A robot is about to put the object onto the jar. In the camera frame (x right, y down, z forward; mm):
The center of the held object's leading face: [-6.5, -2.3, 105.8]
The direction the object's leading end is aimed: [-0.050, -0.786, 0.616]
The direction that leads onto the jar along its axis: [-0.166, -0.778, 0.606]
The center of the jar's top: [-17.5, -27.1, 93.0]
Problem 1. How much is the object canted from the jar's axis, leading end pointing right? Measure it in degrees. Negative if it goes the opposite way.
7

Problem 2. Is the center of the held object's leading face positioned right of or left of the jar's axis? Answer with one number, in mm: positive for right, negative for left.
9

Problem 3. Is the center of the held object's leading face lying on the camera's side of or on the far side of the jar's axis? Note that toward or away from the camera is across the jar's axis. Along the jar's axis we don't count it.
far side
